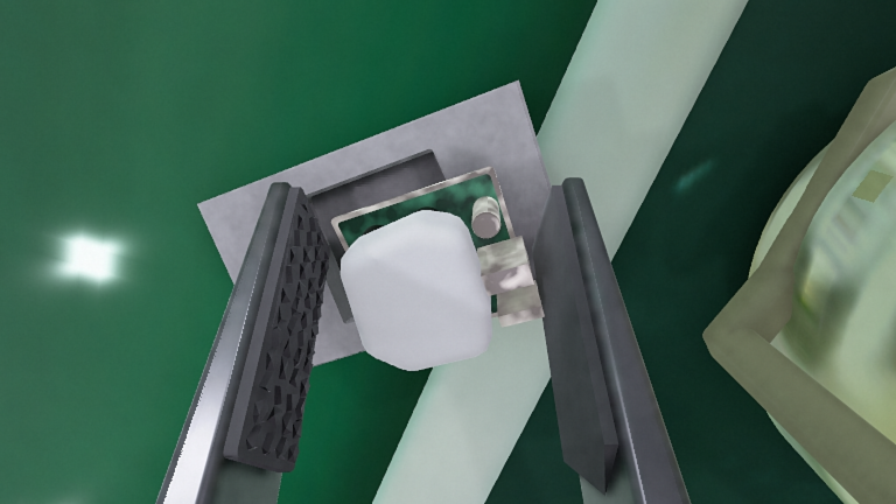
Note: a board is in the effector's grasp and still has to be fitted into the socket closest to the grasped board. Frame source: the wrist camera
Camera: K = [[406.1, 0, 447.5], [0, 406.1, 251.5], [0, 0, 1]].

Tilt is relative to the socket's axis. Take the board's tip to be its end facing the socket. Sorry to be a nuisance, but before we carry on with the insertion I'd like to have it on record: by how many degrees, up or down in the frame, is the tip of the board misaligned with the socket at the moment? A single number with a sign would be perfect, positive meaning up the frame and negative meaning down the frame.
+13°

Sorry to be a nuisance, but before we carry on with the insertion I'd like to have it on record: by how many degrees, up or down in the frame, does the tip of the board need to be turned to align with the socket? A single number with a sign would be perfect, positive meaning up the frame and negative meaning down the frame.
-13°

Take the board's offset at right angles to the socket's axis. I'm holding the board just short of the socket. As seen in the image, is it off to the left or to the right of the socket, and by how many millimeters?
To the right, 16.0 mm

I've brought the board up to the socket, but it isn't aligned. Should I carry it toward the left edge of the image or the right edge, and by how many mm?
The left edge, 16.0 mm

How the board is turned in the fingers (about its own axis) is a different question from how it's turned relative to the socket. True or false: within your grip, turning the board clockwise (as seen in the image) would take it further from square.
False

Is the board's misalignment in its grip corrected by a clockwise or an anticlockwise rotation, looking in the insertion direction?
Clockwise

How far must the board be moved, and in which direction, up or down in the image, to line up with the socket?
2.7 mm up
